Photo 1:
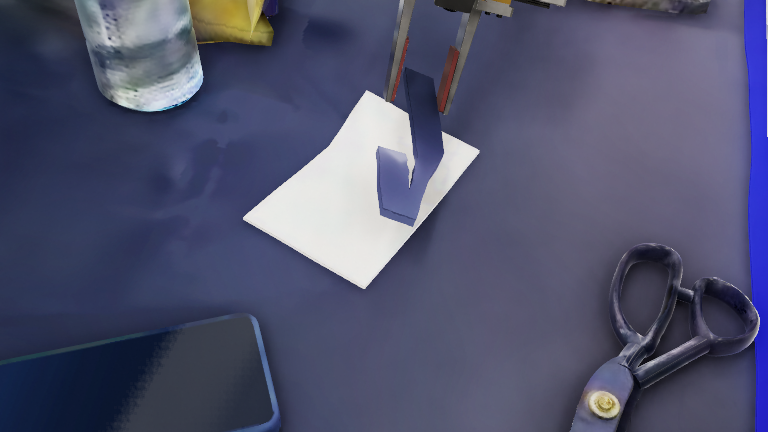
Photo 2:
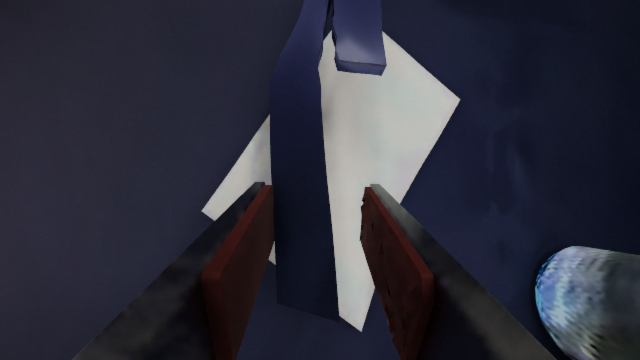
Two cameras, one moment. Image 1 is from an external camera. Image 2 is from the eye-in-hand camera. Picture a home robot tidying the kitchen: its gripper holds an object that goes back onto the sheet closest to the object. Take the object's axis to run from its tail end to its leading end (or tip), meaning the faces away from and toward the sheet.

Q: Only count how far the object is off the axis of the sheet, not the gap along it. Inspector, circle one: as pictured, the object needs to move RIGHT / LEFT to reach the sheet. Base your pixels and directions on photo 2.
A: Right
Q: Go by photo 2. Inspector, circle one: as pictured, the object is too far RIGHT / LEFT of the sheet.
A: Left
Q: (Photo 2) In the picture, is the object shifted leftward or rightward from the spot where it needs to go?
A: It's shifted leftward.
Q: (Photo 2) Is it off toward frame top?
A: Yes
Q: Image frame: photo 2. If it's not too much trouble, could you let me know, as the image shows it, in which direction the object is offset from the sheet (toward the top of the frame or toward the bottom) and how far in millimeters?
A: Toward the top of the frame, 7.3 mm
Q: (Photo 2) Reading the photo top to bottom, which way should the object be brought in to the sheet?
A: Toward the bottom
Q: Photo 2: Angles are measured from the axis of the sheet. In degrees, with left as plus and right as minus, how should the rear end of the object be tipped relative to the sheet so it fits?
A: -13°
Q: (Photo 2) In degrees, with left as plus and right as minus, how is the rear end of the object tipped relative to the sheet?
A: +13°
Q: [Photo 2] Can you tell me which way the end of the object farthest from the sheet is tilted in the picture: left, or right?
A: Left
